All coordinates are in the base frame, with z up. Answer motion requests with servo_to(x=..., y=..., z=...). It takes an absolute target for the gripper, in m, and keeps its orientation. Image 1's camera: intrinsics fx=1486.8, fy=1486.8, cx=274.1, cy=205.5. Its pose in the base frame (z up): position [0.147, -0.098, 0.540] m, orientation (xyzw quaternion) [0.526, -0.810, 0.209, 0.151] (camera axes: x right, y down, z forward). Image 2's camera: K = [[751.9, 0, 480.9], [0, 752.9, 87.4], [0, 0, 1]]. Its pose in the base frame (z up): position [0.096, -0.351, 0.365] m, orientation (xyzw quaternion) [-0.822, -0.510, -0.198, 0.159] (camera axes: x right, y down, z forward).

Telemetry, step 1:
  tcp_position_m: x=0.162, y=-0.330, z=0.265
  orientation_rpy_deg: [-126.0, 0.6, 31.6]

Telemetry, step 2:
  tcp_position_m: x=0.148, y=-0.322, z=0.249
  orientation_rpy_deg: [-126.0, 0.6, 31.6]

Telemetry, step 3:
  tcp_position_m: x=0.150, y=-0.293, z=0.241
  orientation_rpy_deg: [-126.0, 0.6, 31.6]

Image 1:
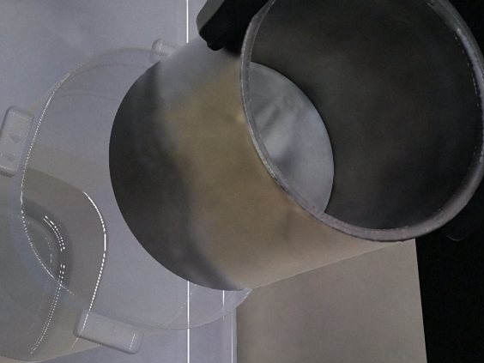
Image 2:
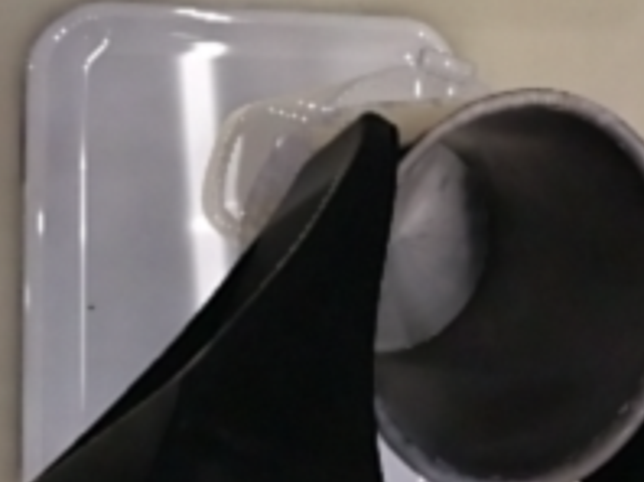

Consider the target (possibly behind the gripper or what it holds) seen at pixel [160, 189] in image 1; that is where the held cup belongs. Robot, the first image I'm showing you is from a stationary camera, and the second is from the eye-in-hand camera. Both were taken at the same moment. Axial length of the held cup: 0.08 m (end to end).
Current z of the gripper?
0.241 m
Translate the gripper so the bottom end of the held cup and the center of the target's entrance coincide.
servo_to(x=0.152, y=-0.274, z=0.237)
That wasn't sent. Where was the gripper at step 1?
x=0.162, y=-0.330, z=0.265
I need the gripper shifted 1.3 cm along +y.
servo_to(x=0.150, y=-0.280, z=0.241)
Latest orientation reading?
[-126.0, 0.6, 31.6]
